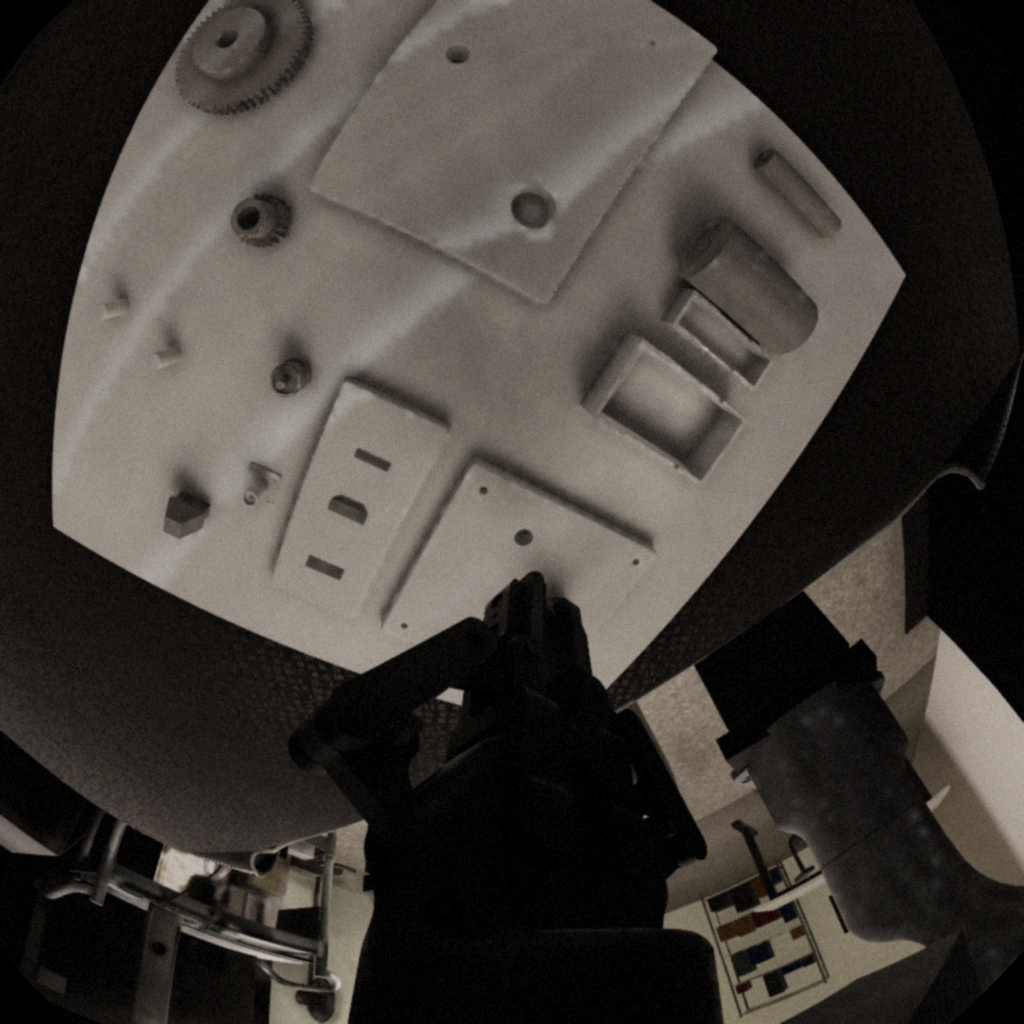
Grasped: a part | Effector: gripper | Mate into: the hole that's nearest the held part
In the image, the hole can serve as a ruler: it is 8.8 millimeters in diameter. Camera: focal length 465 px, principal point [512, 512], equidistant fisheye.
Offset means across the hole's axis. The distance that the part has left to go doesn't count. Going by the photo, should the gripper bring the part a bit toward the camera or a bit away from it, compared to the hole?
A bit toward the camera, 2.4 mm.
